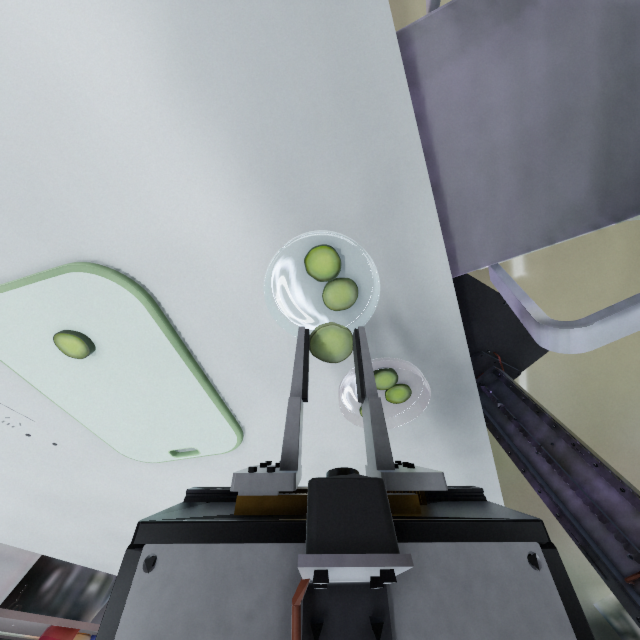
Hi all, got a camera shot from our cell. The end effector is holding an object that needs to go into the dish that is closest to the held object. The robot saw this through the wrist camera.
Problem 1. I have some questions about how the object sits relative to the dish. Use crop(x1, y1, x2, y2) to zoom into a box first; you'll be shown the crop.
crop(170, 140, 440, 410)
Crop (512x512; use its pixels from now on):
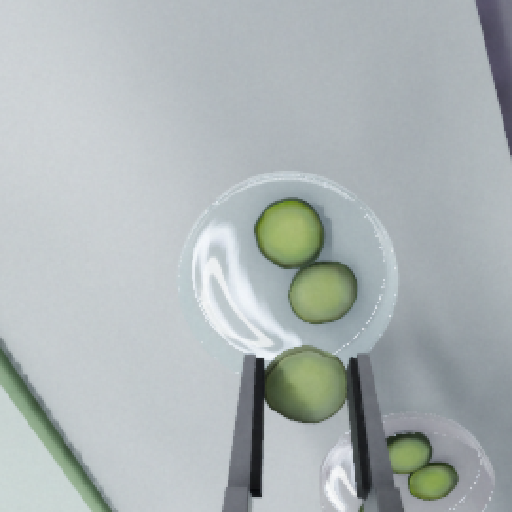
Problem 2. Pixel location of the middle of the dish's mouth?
(287, 294)
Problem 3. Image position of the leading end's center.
(304, 381)
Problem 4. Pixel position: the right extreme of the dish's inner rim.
(394, 290)
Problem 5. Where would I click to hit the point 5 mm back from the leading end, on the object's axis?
(304, 387)
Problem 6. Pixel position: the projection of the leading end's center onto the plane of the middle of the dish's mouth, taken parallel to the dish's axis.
(301, 336)
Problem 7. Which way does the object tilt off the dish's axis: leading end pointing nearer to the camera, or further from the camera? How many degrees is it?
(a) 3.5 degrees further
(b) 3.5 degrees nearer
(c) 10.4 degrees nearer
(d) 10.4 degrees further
d
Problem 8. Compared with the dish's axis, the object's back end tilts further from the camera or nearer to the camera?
Nearer
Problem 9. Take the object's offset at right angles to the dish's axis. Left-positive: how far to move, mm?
5 mm
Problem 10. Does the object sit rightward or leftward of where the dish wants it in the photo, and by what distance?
Rightward, 5 mm
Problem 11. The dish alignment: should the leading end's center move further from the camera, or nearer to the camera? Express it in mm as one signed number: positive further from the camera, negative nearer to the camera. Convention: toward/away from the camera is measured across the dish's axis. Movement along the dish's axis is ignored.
-21
